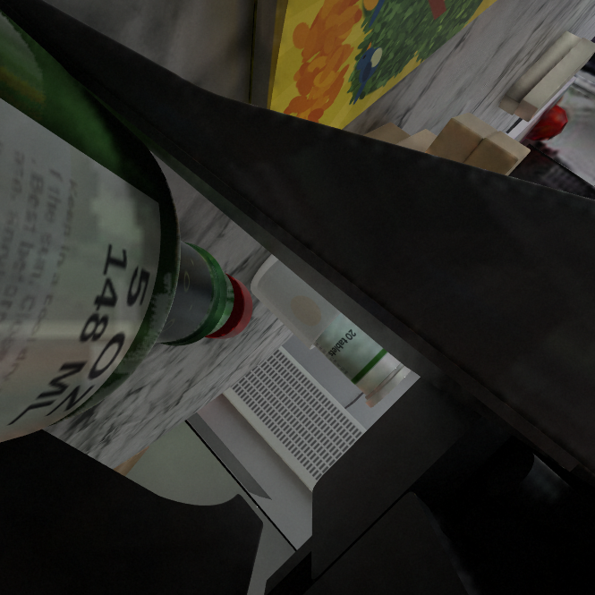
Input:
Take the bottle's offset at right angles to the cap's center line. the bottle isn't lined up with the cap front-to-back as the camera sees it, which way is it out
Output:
forward, toward the camera
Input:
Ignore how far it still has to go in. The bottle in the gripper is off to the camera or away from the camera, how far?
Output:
To the camera, 3.8 mm.
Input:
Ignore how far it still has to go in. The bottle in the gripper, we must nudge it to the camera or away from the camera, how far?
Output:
Away from the camera, 3.8 mm.
